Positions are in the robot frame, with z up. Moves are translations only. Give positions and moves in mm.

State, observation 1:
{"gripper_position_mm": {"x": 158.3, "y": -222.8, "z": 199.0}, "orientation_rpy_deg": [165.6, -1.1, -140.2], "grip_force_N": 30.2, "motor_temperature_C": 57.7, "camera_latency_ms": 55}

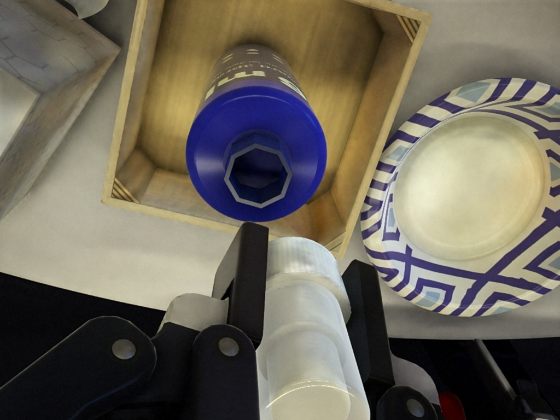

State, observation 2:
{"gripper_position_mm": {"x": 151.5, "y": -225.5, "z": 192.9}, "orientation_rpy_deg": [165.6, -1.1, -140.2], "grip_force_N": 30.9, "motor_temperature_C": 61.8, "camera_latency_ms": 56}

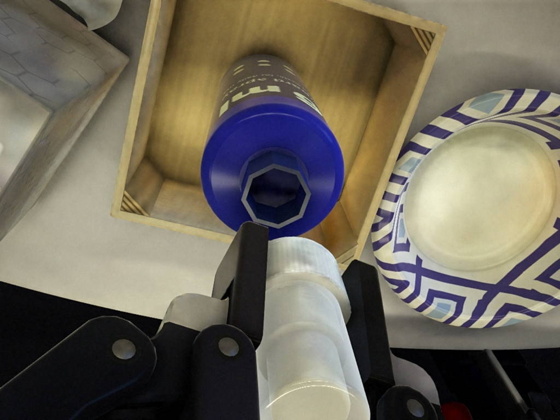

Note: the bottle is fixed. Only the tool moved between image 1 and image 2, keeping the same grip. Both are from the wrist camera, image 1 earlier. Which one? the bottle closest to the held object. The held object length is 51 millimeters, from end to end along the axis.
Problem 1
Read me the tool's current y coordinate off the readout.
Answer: -225.5 mm
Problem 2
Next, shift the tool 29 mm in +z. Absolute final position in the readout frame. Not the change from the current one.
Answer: {"x": 151.5, "y": -225.5, "z": 221.9}
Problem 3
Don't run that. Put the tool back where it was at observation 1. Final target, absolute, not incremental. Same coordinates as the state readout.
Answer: {"x": 158.3, "y": -222.8, "z": 199.0}
